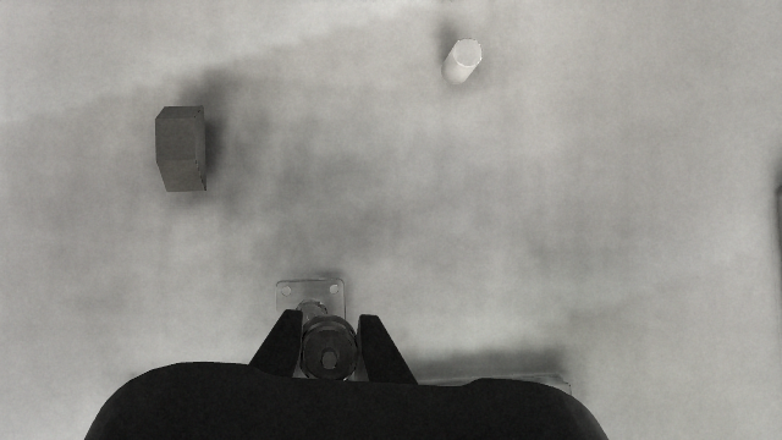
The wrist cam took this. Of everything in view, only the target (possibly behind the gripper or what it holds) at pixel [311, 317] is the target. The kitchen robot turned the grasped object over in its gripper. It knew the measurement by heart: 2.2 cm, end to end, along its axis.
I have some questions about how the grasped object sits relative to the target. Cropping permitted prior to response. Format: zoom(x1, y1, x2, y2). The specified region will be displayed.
zoom(270, 280, 400, 410)
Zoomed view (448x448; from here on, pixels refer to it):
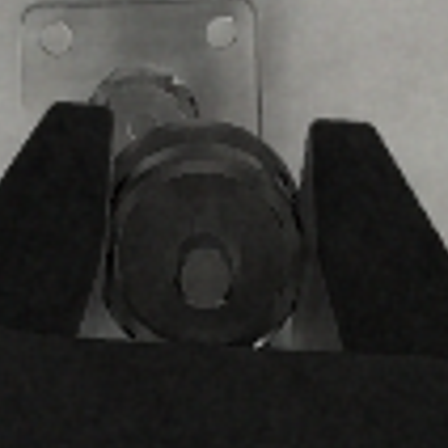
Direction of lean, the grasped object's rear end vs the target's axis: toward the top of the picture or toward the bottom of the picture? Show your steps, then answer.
Leading end at (196, 224)
20 mm back along its center line: (204, 273)
If it were straight, that would be at (201, 252)
The difference has a component of 20.6 px toward the bottom of the picture
At about 16.51 px/mm, that's 20.6 / 16.51 = 1.2 mm
Its rear end leans asin(1.2 / 20) = 3° that way, so its leading end points toward the top of the picture
Answer: Down
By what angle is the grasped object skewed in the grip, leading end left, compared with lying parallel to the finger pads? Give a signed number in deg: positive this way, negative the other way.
0
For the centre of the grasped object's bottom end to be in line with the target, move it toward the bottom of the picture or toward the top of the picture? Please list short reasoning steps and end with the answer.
Leading end at (196, 224), target at (141, 129)
Gap along the axis ≈ 5.3 mm
Pushed straight on, it lands at (195, 218)
Its miss has a component of 89.4 px toward the bottom of the picture
Scale that way ≈ 14.39 px/mm
Offset = 89.4 / 14.39 = 6.2 mm
Answer: Up
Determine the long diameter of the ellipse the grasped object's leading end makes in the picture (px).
216
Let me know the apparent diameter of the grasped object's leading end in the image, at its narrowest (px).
211
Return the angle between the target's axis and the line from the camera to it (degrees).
3
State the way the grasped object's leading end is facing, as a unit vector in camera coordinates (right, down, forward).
[-0.10, 0.00, 0.99]
